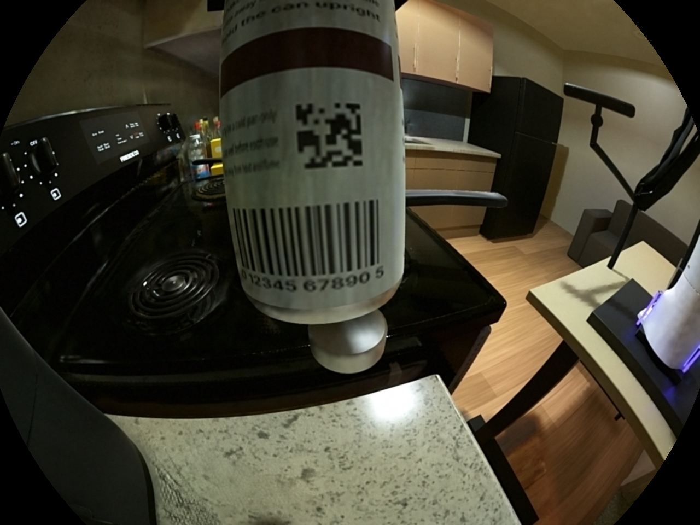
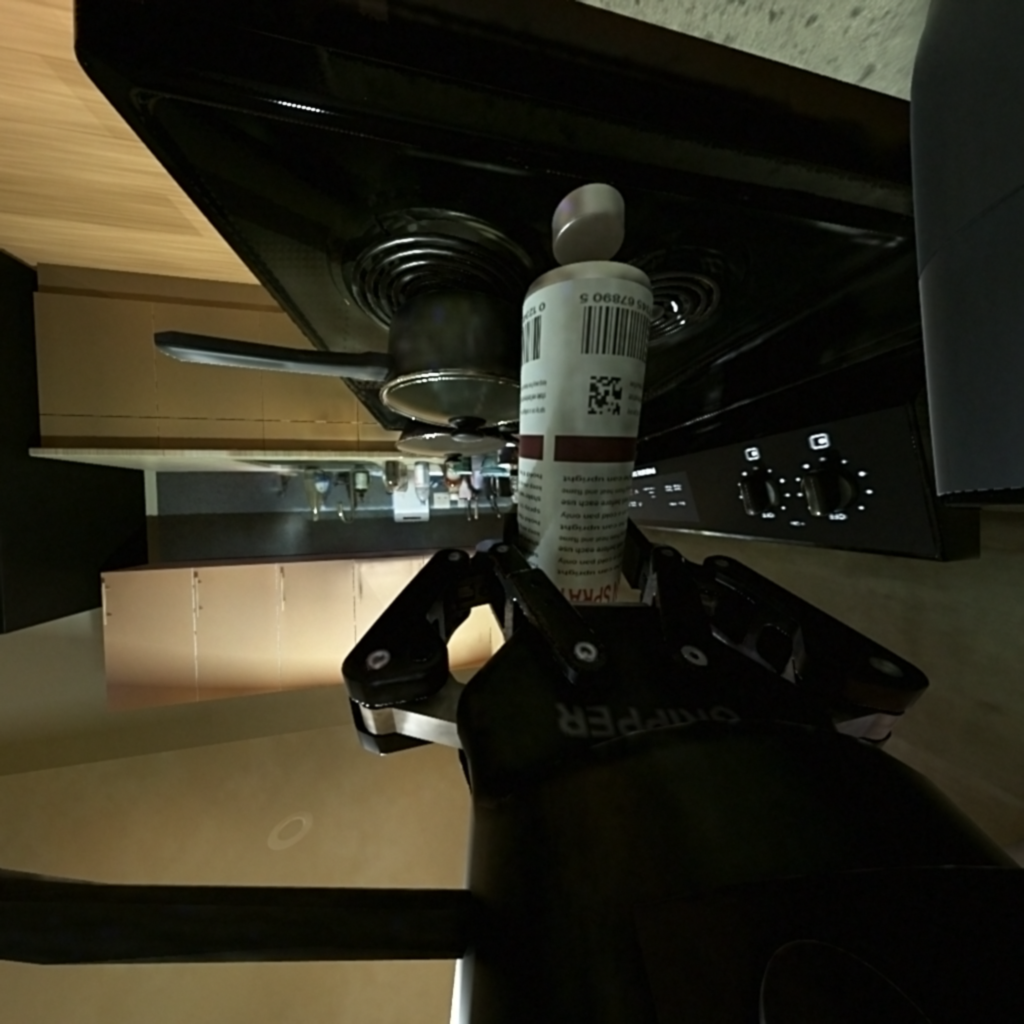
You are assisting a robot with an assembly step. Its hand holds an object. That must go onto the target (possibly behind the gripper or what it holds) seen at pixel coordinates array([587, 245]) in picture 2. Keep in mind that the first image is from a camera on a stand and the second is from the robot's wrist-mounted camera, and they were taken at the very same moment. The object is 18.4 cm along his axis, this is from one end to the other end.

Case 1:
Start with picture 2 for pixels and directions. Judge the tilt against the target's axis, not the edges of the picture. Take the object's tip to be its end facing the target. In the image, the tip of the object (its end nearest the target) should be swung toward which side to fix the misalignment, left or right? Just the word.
left
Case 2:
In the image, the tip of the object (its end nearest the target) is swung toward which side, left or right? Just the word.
right
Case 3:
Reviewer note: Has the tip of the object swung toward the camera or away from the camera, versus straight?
The tip has swung 12° toward the camera.
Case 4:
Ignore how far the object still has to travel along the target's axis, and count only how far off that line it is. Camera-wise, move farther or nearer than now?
Nearer
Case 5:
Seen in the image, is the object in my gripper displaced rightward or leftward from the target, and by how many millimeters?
Leftward, 0.9 mm
